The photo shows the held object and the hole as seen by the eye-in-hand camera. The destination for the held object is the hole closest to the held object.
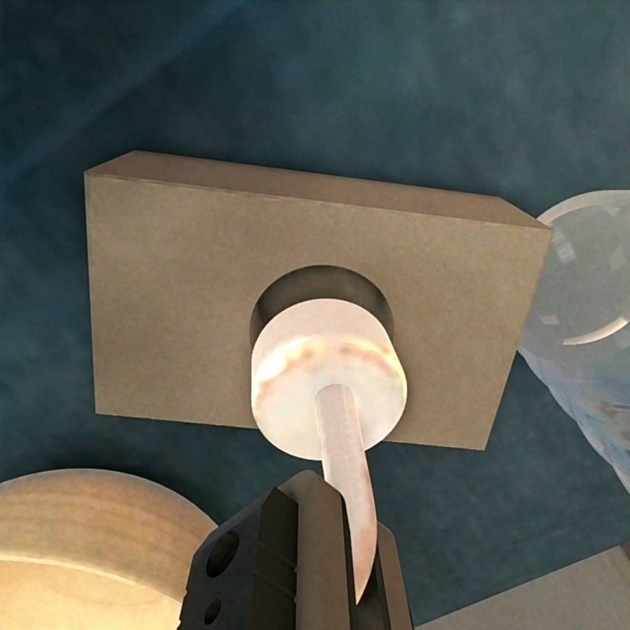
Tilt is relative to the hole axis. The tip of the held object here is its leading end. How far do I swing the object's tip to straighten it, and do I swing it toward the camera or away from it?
5°, away from the camera
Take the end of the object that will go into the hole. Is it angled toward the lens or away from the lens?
Toward the lens
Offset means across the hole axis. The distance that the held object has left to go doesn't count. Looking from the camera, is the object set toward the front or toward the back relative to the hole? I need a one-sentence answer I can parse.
It is set toward the back.
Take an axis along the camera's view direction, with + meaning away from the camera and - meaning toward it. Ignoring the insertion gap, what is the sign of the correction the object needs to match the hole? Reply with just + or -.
-
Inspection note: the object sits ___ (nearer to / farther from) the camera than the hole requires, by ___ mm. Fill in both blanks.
Farther from, 4.7 mm
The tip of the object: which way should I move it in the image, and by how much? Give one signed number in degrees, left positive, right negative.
-4°
